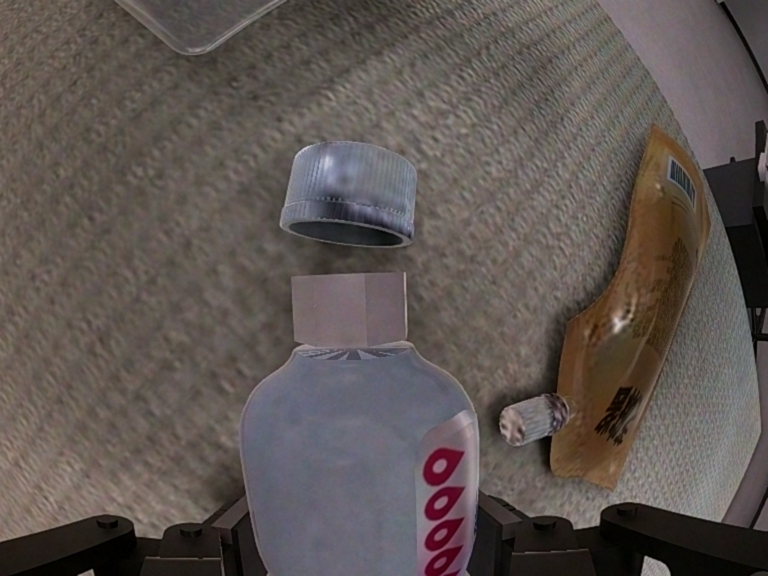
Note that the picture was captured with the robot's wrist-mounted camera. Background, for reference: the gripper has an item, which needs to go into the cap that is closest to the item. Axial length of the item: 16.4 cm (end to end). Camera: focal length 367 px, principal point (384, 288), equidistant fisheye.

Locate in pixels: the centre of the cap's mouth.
(345, 234)
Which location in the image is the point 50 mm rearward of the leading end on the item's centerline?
(360, 480)
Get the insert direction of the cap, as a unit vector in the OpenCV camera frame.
[0.12, -0.99, 0.03]
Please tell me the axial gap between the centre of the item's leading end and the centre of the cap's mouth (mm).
9.1 mm
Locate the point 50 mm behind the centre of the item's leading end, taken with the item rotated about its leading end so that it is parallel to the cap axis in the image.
(327, 485)
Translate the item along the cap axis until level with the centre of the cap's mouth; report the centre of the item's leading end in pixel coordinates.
(355, 232)
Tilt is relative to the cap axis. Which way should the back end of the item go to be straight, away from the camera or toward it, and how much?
Toward the camera, 3 degrees.
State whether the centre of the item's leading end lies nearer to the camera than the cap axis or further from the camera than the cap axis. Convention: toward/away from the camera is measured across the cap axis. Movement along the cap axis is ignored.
Nearer
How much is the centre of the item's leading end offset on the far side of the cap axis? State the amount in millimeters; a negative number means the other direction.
-4.1
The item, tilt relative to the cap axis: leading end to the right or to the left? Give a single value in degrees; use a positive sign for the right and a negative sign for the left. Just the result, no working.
-9
